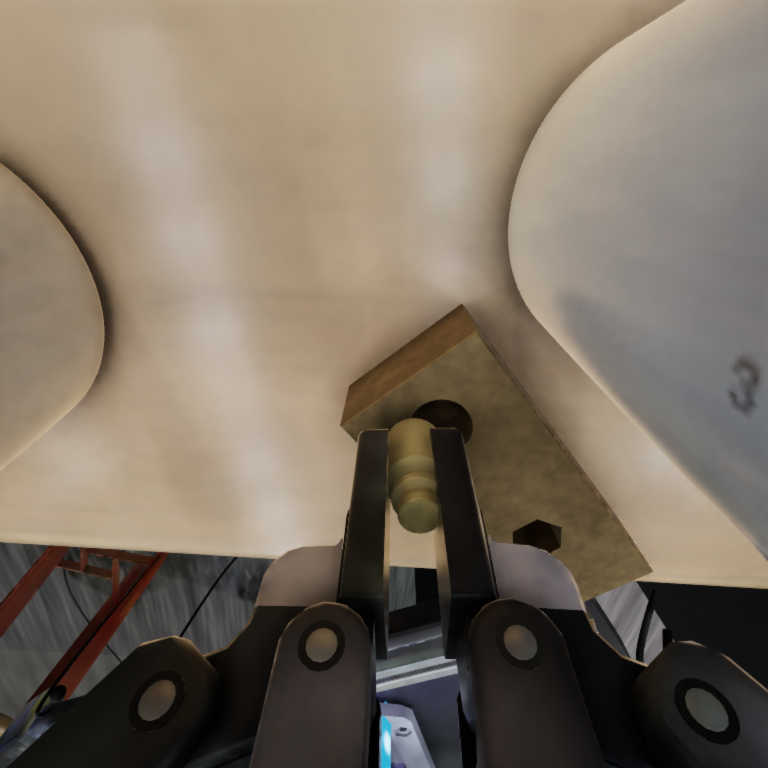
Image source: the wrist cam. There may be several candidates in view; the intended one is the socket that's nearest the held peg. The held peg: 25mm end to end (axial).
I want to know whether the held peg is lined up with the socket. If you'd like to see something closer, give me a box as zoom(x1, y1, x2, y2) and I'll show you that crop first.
zoom(300, 350, 530, 580)
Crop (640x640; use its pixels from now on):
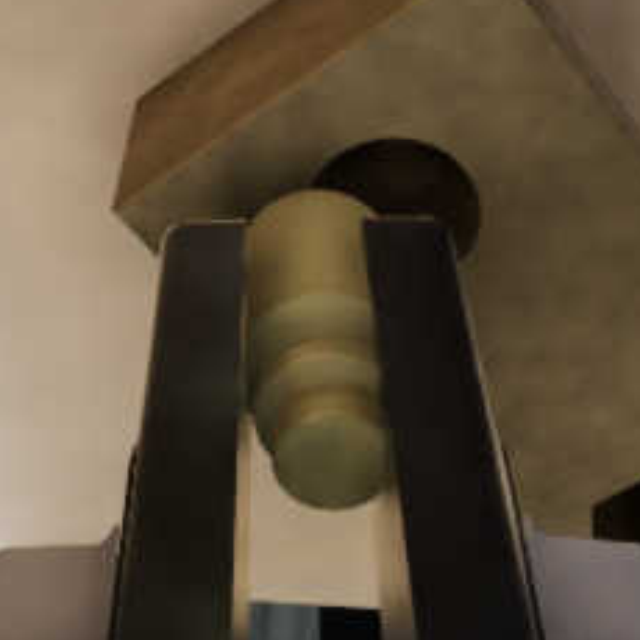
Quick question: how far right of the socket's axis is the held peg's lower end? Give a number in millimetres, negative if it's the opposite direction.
-6.8
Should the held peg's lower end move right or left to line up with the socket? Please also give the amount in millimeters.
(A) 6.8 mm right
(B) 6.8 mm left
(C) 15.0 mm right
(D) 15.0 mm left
A
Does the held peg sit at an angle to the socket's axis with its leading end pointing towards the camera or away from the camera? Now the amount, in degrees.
Away, 1.9°
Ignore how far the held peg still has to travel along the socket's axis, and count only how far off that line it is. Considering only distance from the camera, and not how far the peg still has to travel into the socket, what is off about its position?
It is too far from the camera
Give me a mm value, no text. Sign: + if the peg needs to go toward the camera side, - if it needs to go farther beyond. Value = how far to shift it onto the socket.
1.5
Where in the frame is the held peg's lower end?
(316, 254)
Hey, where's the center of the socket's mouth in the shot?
(391, 217)
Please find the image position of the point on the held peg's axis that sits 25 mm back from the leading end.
(329, 458)
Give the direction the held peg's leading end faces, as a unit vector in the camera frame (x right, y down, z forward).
[0.03, -0.41, 0.91]
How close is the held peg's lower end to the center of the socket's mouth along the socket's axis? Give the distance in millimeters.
2.2 mm
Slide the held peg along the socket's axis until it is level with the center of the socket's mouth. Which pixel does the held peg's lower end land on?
(315, 240)
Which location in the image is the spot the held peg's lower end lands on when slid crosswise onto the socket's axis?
(394, 230)
